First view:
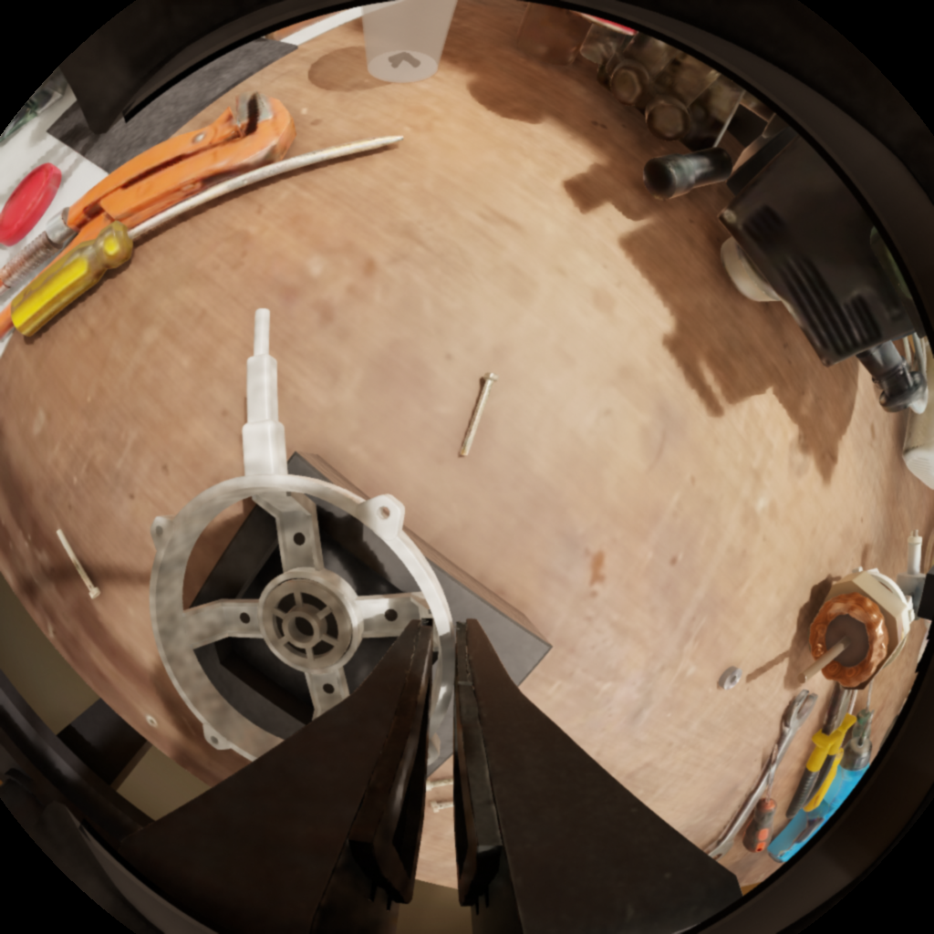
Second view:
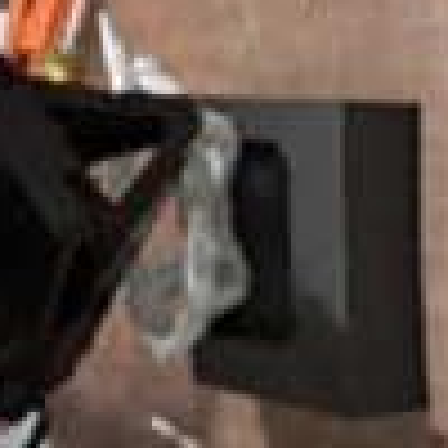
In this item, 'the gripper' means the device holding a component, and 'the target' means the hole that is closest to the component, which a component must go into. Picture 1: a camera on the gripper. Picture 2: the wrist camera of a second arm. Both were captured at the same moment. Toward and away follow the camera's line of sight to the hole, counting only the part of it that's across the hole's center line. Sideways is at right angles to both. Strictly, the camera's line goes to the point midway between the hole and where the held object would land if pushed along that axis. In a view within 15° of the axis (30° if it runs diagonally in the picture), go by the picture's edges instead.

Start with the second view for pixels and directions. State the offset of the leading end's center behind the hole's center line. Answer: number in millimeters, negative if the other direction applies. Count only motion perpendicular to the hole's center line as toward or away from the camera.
8.1
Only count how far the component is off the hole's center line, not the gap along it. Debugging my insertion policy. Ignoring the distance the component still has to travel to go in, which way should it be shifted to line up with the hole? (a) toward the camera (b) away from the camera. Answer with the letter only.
a
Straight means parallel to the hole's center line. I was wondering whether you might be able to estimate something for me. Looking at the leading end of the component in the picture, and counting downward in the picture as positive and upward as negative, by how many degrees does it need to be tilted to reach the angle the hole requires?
+3°
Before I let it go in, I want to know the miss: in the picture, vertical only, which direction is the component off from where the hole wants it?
Up
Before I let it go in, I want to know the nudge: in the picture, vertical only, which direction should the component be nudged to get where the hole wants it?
Down
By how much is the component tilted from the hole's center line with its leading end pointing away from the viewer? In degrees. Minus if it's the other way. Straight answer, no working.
-8
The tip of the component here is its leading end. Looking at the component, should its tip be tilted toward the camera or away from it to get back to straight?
away
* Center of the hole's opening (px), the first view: (322,647)
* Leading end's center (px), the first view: (315,615)
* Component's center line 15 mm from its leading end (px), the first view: (297,632)
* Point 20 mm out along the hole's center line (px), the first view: (311,675)
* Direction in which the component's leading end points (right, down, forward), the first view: [-0.02, 0.03, 1.00]
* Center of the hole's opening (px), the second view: (242,242)
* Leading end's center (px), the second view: (213,205)
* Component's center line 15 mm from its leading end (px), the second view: (178,209)
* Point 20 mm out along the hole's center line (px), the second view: (198,244)
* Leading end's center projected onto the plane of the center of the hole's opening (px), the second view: (230,205)
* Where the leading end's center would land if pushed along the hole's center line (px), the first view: (319,607)
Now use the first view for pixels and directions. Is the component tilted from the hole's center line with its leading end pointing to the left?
No
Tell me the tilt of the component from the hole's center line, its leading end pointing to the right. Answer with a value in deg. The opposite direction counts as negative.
8
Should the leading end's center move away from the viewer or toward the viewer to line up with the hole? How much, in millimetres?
13.3 mm away
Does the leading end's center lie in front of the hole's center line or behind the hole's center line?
In front
